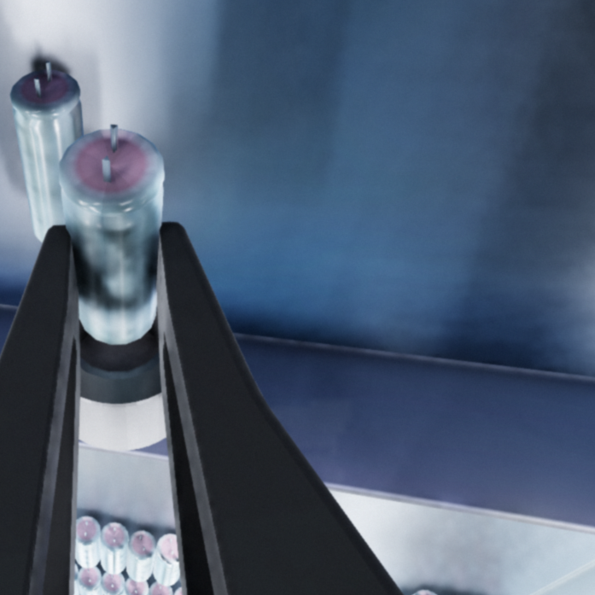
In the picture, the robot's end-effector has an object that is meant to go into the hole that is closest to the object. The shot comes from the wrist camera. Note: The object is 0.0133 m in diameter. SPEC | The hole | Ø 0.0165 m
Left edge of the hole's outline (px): x=69, y=333
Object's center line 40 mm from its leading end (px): x=110, y=166
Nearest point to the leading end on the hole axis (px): x=116, y=321
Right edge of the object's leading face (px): x=156, y=309
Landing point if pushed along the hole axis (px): x=117, y=319
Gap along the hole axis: 2.6 mm
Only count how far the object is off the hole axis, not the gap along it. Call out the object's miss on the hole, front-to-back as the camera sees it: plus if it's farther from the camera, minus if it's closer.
+2.1 mm
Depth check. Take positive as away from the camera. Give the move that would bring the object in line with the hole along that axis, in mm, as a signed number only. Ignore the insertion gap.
-2.1
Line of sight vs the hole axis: 33°
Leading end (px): x=117, y=311
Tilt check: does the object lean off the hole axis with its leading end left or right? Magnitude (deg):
Left, 1°
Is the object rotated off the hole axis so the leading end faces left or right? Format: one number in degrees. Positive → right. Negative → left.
-1
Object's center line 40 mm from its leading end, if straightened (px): x=104, y=137
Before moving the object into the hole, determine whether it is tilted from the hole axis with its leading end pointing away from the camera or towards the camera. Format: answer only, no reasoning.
Away
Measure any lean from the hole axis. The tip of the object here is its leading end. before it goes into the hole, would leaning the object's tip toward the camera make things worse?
no
